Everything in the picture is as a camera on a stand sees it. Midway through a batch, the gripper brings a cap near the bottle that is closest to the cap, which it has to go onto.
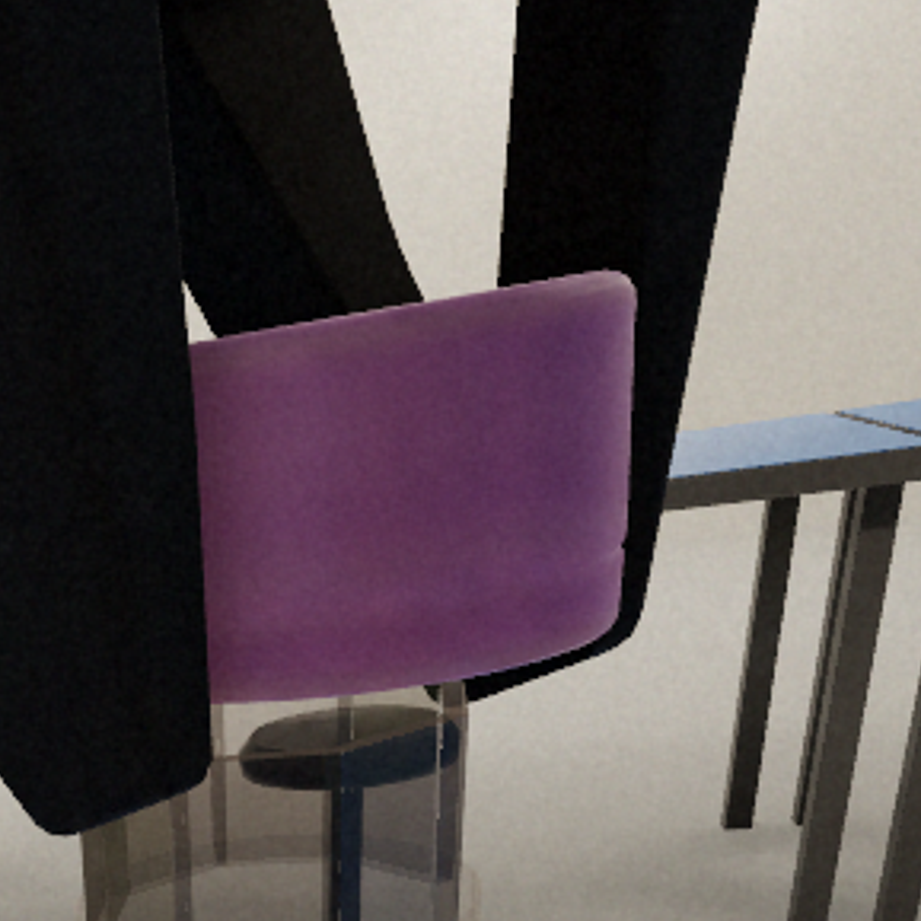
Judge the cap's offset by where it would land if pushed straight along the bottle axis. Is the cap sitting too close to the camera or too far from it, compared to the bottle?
Too close
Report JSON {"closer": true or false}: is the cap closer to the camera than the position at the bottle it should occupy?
{"closer": true}
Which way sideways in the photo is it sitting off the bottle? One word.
right
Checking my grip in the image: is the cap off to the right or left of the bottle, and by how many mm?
Right, 3.5 mm
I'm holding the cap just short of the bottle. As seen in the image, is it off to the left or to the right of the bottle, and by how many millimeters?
To the right, 3.5 mm
